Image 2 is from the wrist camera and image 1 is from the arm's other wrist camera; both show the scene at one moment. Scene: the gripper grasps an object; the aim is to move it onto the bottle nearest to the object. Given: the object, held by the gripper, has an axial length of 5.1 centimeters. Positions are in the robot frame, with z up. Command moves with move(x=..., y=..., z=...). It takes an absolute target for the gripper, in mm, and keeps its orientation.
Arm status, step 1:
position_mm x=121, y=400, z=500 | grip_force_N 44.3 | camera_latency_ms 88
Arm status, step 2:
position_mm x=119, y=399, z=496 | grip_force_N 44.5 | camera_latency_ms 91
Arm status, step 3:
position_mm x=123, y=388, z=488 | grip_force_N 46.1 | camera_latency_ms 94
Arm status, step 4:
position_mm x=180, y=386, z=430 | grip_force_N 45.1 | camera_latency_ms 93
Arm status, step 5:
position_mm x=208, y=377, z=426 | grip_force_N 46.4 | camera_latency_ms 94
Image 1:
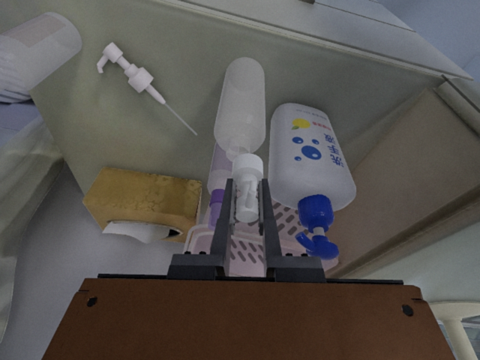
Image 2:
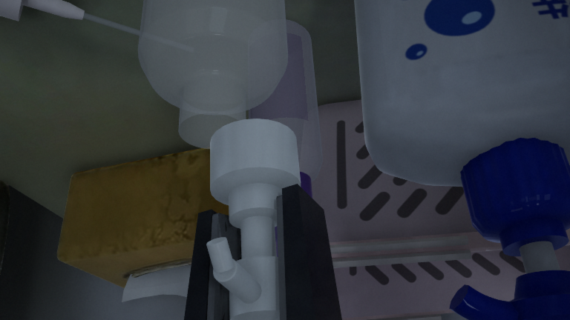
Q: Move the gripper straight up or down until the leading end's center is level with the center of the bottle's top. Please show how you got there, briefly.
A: Now at x=208, y=377, z=426
Move by x=0, y=0, z=-15
x: 208 + 0 = 208
y: 377 + 0 = 377
z: 426 - 15 = 411
Final answer: move(x=208, y=377, z=411)

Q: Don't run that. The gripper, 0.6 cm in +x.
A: move(x=214, y=377, z=426)

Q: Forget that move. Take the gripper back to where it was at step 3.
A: move(x=123, y=388, z=488)
